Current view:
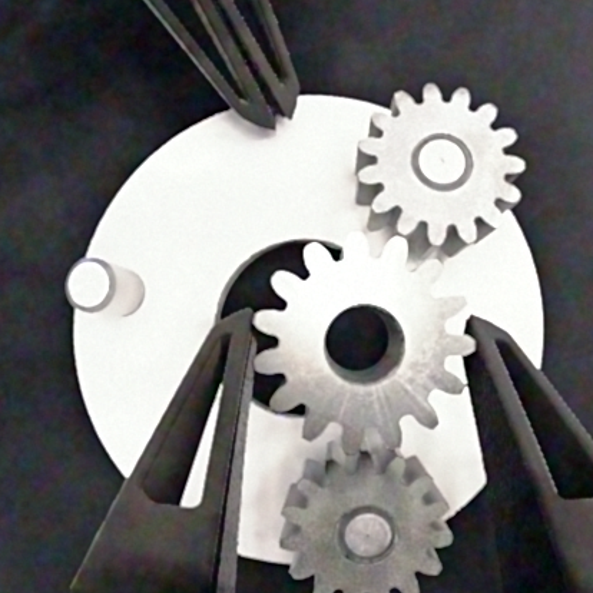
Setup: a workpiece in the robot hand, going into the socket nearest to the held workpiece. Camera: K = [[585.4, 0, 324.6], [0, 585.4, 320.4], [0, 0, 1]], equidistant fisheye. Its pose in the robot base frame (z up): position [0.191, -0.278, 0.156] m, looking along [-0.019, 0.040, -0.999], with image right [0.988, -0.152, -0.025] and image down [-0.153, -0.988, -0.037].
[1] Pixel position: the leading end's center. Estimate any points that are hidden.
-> x=356, y=338
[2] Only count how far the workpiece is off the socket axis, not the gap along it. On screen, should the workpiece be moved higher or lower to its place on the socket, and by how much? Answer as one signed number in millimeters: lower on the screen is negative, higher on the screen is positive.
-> +3.0 mm
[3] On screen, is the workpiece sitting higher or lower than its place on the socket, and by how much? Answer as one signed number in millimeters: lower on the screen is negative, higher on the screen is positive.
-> -3.0 mm
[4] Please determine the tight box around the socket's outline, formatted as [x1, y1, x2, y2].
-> [214, 238, 393, 417]
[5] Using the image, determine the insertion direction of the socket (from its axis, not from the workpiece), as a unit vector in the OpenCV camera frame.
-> [0.02, 0.04, 1.00]
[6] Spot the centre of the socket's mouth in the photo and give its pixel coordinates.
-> x=302, y=328
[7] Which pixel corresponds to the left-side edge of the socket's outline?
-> x=213, y=328
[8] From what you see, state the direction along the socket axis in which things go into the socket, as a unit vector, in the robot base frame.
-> [0.00, 0.00, -1.00]
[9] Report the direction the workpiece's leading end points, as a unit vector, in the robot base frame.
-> [-0.02, 0.05, -1.00]
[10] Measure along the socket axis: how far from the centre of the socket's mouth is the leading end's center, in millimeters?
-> Unclear from nearly end-on: probably 14 to 31 mm. A side view would settle it.
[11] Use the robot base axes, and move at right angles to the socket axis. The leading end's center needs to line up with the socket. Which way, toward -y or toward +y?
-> +y
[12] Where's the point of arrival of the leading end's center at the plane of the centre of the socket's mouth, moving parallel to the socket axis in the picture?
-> x=353, y=339
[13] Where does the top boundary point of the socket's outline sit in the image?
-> x=303, y=237
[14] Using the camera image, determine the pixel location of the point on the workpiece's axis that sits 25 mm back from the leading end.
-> x=364, y=343
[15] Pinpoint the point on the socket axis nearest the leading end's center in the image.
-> x=295, y=325
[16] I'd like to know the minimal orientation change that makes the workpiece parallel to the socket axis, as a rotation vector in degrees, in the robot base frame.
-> [-3, -1, 0]
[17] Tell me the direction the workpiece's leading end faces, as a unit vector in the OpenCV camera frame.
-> [-0.01, -0.01, 1.00]
